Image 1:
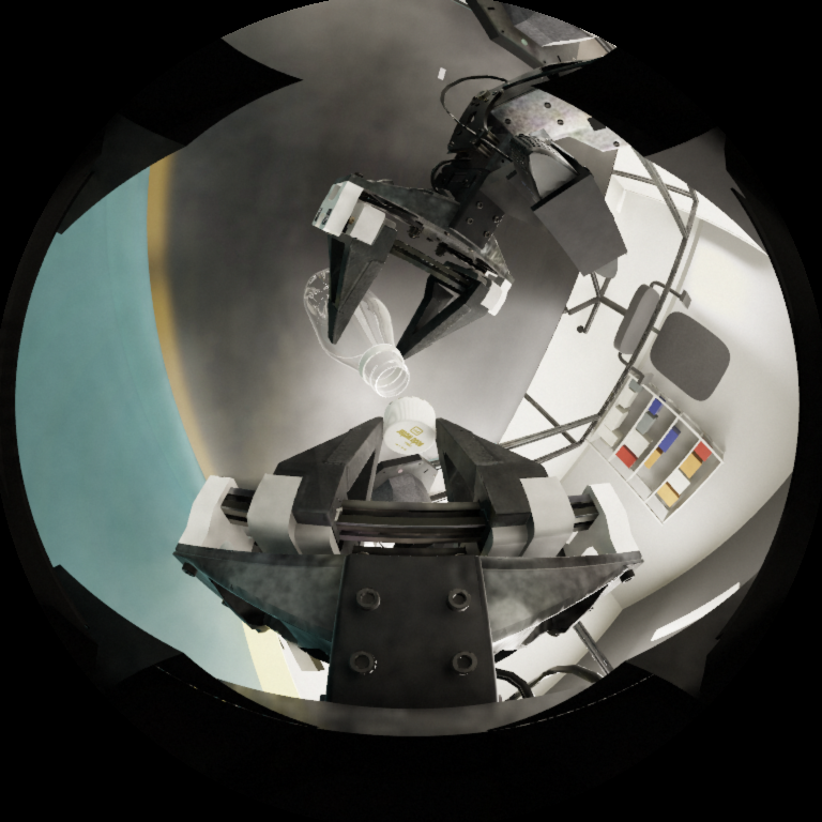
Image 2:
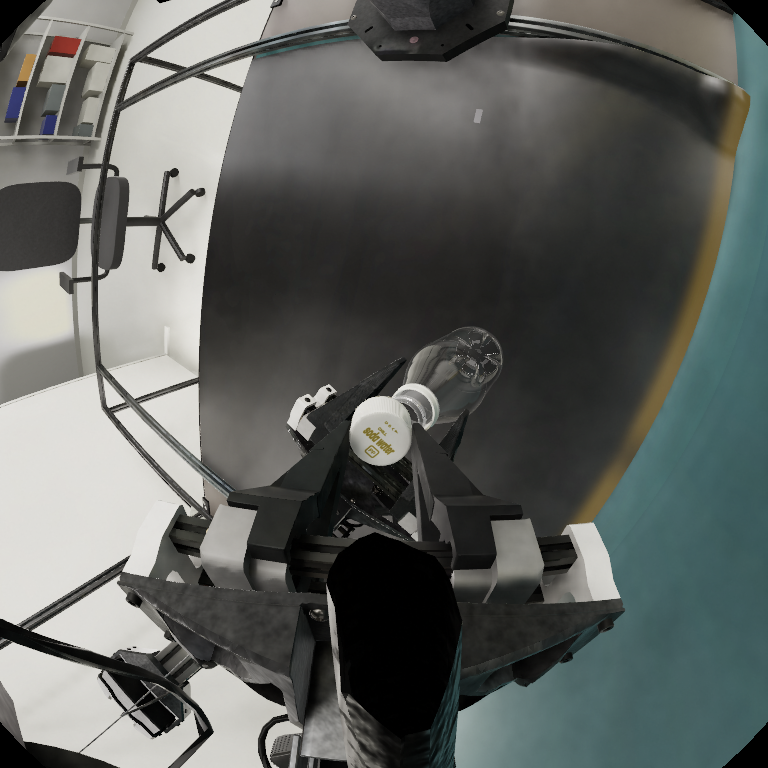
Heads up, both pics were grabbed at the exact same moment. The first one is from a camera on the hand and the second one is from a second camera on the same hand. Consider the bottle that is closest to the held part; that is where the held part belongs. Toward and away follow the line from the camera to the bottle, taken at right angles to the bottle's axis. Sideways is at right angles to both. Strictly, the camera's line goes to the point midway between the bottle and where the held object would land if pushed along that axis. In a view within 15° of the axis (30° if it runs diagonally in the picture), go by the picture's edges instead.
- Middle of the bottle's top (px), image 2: (400, 420)
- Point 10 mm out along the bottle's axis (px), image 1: (399, 391)
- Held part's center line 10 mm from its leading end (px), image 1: (409, 427)

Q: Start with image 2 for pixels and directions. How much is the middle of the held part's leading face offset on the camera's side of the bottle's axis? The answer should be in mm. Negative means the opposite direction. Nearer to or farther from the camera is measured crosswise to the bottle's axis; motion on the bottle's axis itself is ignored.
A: 5.7

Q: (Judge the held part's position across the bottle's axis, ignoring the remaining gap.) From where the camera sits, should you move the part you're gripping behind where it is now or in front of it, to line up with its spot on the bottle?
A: Behind
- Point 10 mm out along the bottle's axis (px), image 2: (393, 426)
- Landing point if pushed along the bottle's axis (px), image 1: (393, 391)
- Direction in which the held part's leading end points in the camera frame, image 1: [0.00, -0.68, 0.73]
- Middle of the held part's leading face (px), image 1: (409, 415)

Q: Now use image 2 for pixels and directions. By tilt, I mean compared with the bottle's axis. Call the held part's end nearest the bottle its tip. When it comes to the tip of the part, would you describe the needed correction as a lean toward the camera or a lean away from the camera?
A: Toward

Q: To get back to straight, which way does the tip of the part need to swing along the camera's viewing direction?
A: Toward the camera
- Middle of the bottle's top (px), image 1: (392, 382)
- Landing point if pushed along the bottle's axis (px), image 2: (401, 407)
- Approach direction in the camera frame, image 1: [-0.43, -0.63, 0.65]
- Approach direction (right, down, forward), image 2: [0.46, -0.27, 0.85]

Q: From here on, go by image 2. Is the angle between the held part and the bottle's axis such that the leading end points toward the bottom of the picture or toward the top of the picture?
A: Up

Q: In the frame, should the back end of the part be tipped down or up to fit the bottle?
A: up
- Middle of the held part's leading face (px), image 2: (381, 423)
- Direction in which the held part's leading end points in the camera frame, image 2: [0.02, -0.33, 0.94]

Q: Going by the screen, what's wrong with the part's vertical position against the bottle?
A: It's high

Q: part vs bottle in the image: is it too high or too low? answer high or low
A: high
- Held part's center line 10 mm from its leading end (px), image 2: (380, 432)
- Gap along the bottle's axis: 24.8 mm
